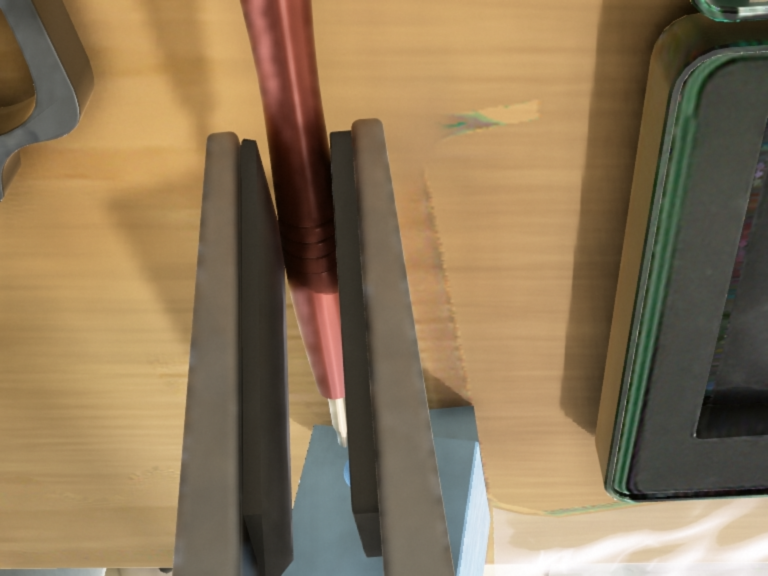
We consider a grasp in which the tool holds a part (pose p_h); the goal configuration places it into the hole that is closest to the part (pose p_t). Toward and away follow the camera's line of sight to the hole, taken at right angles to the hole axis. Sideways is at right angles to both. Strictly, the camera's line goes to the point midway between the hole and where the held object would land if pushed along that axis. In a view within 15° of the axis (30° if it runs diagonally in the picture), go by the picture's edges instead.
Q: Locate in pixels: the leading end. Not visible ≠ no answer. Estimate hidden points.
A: x=345, y=448
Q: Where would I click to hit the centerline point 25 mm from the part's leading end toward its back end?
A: x=332, y=365
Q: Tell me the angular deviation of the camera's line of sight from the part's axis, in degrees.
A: 36°
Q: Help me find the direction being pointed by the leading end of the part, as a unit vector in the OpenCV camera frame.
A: [0.06, 0.71, 0.70]
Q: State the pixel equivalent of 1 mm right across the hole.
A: 5.1
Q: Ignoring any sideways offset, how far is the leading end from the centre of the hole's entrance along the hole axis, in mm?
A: 5.2 mm
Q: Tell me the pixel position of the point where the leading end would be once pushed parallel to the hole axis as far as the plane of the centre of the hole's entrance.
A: x=350, y=459
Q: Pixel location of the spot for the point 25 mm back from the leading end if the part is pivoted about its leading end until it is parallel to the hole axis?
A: x=318, y=386
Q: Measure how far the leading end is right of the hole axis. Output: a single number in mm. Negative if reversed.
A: -2.0
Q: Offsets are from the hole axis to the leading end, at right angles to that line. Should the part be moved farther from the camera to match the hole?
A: No
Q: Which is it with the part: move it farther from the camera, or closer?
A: Move it closer to the camera, 3.7 mm.
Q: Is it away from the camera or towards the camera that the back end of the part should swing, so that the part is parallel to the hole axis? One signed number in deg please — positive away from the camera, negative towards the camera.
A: -7
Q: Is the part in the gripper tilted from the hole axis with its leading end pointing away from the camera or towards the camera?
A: Towards
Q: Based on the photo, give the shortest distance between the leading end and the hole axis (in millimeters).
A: 4.2 mm
